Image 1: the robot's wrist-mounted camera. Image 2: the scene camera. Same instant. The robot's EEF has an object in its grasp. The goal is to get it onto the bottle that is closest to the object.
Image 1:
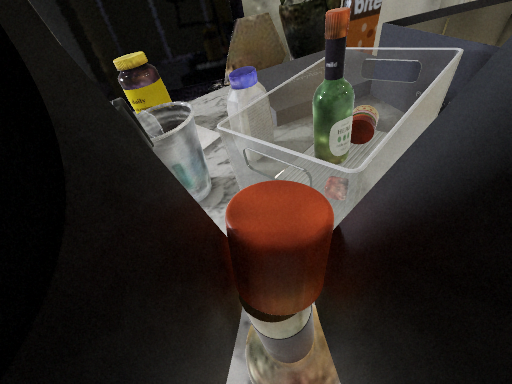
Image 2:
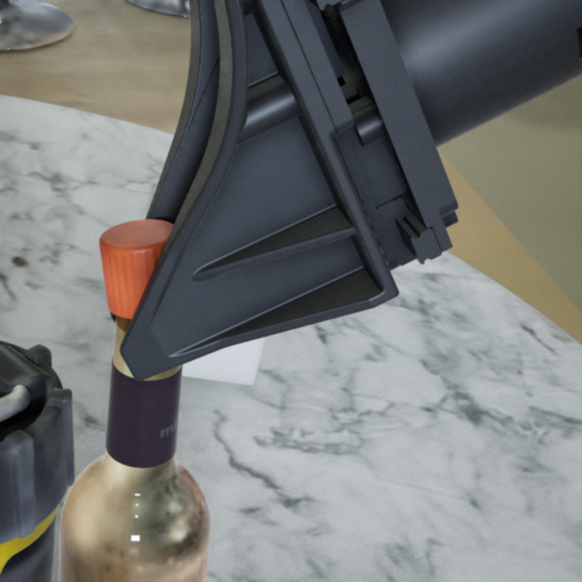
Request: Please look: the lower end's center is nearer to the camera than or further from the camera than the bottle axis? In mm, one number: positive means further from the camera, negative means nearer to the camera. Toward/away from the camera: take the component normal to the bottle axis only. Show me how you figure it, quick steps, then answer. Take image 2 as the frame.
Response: Image 2: lower end at [148, 301], bottle at [150, 320]
Image 1: lower end at [278, 271], bottle at [272, 282]
Let g be the gap along the axis, d the offset away from image 2's camera, and s the offset to the right in image 2
s ≈ -1.0 mm
In image 2 it looks 5.4 mm out along the axis: 0.85 g + 0.53 d = 5.4
In image 1 it looks 2.3 mm across the axis (right is positive): 0.91 d - 0.42 s = 2.3
Solving: g = 5.1 mm, d = 2.1 mm
=> 2.1
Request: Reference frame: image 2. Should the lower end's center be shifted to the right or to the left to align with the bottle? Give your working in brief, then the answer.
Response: Lower end at [148, 301], bottle at [150, 320]
Gap along the axis ≈ 5.0 mm
Pushed straight on, it lands at [147, 316]
Its miss has a component of 3.3 px to the left
Scale that way ≈ 3.39 px/mm
Offset = 3.3 / 3.39 = 1.0 mm
=> Right
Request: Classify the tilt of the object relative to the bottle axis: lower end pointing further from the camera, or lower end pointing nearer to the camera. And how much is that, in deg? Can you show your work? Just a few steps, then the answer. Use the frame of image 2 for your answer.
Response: If it were straight, the object would be seen about 59° from end-on
It's seen about 65° from end-on
Its tail end leans 65 - 59 = 6° further from the camera, so its lower end points nearer to the camera
=> Nearer, 6°
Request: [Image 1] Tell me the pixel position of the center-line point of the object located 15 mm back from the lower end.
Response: [278, 229]
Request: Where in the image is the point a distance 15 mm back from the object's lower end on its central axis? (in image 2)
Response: [141, 255]
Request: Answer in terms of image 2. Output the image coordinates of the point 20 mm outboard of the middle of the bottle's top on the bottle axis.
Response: [154, 261]
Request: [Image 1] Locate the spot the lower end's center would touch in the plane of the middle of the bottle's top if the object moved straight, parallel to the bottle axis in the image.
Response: [280, 279]
